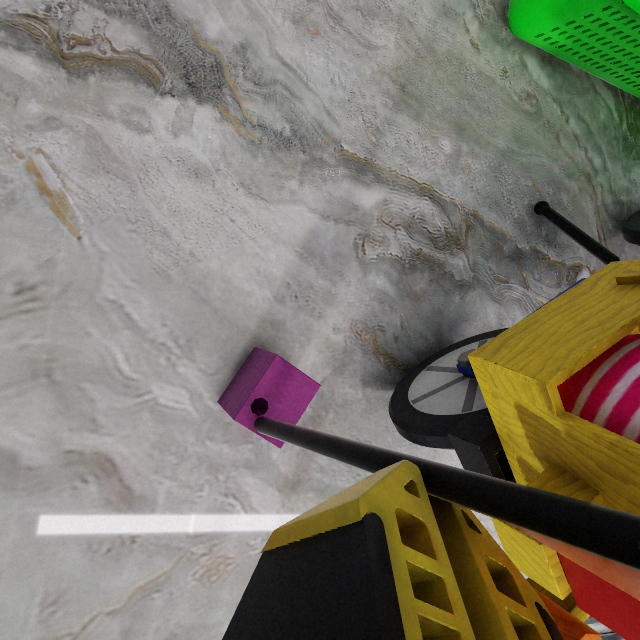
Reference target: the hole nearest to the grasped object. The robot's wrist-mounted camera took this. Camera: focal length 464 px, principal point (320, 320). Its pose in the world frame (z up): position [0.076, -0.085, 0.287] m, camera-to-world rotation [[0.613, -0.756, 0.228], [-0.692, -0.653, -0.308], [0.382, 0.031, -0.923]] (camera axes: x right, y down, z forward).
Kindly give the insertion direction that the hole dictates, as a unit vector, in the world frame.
[0.00, 0.00, -1.00]

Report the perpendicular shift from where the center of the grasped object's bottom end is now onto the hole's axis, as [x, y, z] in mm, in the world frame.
[6.8, 5.1, 0.0]

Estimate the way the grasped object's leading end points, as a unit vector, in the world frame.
[-0.14, -0.02, -0.99]

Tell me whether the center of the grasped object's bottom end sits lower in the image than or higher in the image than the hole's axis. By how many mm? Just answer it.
lower, 8.5 mm

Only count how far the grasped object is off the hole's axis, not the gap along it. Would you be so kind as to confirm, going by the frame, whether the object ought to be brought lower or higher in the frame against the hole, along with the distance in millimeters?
Higher, 8.5 mm

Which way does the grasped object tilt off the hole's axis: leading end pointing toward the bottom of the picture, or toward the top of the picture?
down

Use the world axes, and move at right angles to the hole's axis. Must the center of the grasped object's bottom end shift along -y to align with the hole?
no

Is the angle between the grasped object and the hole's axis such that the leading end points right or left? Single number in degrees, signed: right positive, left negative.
-4

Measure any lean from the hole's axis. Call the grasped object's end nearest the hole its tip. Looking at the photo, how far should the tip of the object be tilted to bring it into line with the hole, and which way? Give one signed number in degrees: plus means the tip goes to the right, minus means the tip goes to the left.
4°

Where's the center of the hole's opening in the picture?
(259, 406)

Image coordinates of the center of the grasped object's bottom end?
(260, 424)

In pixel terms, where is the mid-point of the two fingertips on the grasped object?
(409, 466)

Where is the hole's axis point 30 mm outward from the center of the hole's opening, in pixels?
(276, 419)

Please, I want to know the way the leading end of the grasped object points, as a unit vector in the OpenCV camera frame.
[-0.45, 0.09, 0.89]

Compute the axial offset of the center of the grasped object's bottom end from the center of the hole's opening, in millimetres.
3.1 mm

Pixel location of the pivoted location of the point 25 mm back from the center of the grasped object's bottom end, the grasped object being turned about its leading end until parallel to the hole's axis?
(273, 436)

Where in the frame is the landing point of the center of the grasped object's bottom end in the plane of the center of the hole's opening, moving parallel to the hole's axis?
(258, 422)
